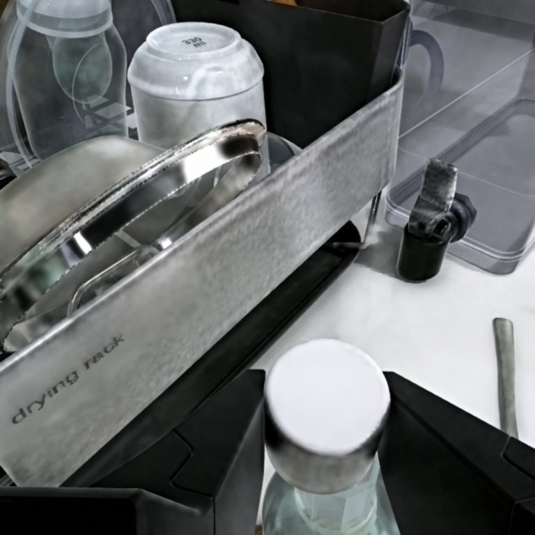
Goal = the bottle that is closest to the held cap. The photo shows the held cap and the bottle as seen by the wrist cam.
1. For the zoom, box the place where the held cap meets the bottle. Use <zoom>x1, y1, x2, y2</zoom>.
<zoom>210, 305, 440, 535</zoom>
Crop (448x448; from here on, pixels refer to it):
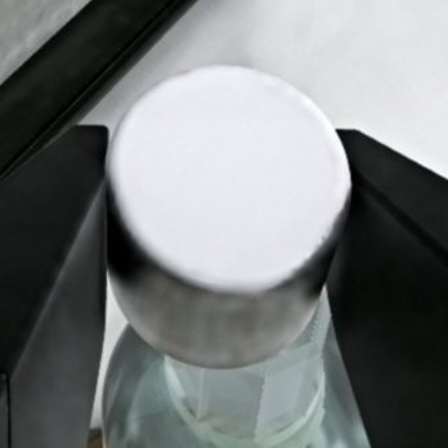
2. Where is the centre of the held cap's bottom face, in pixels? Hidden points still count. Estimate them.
(214, 257)
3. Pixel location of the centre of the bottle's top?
(255, 296)
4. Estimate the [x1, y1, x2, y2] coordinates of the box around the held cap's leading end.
[106, 159, 322, 371]
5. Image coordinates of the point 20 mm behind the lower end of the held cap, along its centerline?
(226, 171)
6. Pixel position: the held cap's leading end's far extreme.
(227, 161)
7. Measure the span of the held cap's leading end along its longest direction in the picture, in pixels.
220 px
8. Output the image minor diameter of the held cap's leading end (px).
206 px
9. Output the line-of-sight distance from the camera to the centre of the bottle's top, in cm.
11.9 cm
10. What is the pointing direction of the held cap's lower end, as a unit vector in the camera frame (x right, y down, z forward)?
[0.02, 0.65, 0.76]
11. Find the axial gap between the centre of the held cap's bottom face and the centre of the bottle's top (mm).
8 mm
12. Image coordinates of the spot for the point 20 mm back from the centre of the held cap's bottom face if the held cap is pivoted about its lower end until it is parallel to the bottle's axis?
(223, 147)
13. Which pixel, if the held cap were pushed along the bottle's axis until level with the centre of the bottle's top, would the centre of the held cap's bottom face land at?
(210, 295)
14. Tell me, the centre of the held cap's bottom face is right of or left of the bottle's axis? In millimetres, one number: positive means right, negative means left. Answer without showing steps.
-5
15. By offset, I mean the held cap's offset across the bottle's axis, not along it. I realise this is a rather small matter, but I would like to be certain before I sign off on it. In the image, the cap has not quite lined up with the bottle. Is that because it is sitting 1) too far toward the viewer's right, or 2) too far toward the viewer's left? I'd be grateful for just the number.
2
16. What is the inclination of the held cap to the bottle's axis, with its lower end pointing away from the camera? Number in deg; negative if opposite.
+7.2
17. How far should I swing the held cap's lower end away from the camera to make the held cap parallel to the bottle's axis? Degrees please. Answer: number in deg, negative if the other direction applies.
-7.2
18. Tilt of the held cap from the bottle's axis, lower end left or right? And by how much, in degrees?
Left, 1.7°
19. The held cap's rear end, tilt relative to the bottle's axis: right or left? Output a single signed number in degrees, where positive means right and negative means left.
+1.7
